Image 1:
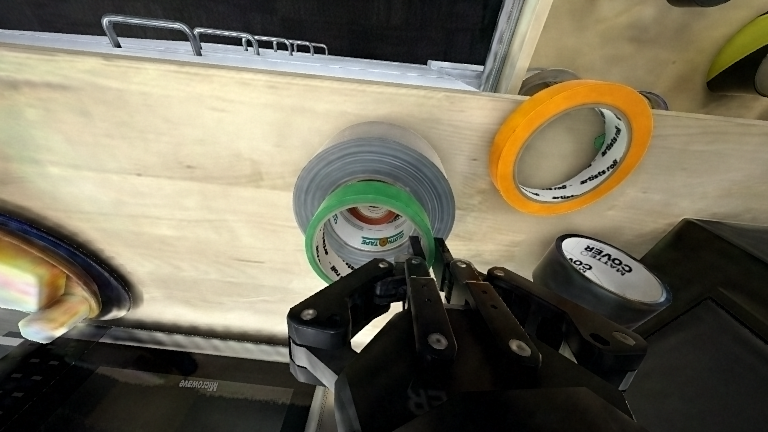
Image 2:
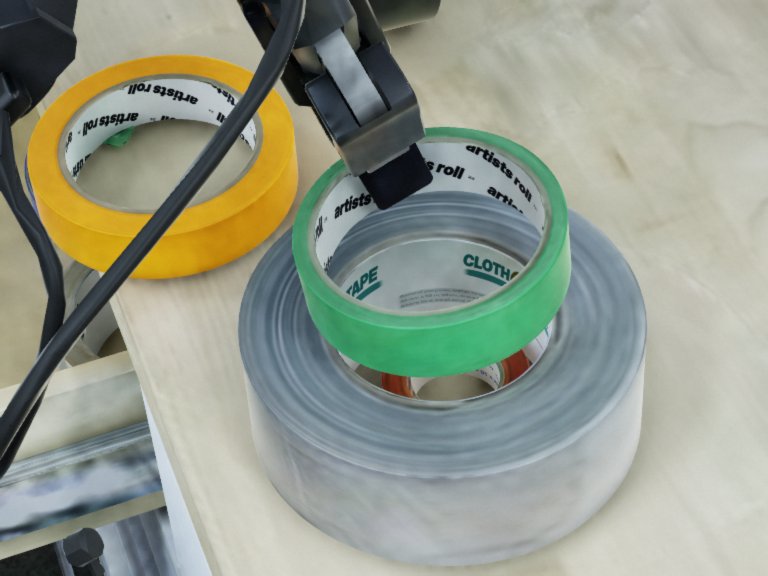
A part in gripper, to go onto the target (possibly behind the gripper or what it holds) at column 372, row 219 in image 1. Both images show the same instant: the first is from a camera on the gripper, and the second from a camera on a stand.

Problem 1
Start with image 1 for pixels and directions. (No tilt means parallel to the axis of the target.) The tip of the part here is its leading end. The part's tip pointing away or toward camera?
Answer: away
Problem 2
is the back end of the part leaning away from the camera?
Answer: no
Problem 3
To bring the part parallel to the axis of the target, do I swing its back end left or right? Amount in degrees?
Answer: left, 0.7 degrees
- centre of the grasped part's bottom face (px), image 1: (372, 234)
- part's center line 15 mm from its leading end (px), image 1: (370, 245)
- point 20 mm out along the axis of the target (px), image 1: (369, 234)
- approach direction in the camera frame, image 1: [0.07, -0.58, 0.81]
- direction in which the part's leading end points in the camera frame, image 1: [0.04, -0.50, 0.87]
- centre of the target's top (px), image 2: (441, 315)
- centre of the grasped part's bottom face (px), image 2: (436, 273)
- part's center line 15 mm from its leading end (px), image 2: (431, 243)
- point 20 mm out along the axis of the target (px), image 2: (440, 275)
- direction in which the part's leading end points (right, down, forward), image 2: [0.14, 0.66, 0.74]
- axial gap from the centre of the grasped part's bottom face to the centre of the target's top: 19.4 mm
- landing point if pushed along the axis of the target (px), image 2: (437, 311)
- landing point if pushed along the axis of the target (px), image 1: (374, 219)
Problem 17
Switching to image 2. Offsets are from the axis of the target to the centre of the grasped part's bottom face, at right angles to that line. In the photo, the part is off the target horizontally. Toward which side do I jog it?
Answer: The right side
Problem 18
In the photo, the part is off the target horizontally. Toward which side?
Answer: The left side
